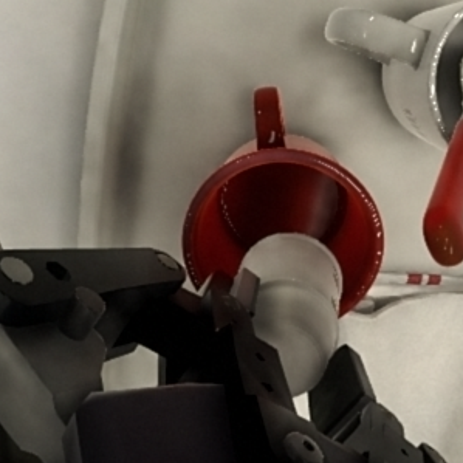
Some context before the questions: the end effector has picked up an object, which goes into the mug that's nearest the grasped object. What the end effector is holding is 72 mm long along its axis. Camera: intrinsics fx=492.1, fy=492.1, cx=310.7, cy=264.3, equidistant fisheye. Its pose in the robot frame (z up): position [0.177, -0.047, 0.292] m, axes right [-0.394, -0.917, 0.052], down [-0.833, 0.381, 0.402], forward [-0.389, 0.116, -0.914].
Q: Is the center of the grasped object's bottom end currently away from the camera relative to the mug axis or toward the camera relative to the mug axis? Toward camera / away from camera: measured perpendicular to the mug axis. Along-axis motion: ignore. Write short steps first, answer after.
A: Leading end at (289, 282), mug at (283, 250)
Gap along the axis ≈ 10.3 mm
Pushed straight in, it lands at (289, 272)
Its miss has a component of 21.9 px away from the camera
Scale that way ≈ 2.04 px/mm
Offset = 21.9 / 2.04 = 10.7 mm
So: Away

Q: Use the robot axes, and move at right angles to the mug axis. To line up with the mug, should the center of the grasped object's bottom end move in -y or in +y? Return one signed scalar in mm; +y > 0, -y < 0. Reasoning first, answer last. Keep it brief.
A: Move right ≈ -2.7 mm, along [-0.40, -0.92, 0.00]
Move away from the camera ≈ -10.8 mm, along [-0.92, 0.40, 0.00]
y: -2.7 × -0.92 + -10.8 × 0.4 = -1.8 mm
So: -1.8

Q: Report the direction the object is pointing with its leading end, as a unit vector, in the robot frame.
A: [-0.10, -0.02, -0.99]

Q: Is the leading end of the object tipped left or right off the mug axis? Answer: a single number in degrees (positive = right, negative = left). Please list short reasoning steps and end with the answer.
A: Leading end at (289, 282)
50 mm back along its center line: (283, 334)
If it were straight, that would be at (291, 345)
The difference has a component of 8.3 px left
At about 2.9 px/mm, that's 8.3 / 2.9 = 2.9 mm
Its rear end leans asin(2.9 / 50) = 3° that way, so its leading end points right
So: +3

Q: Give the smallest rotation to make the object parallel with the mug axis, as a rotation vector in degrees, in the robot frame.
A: [1, -6, 0]

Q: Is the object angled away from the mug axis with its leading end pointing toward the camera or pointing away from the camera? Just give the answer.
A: Away
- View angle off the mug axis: 22 deg
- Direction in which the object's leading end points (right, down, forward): [0.00, -0.32, 0.95]
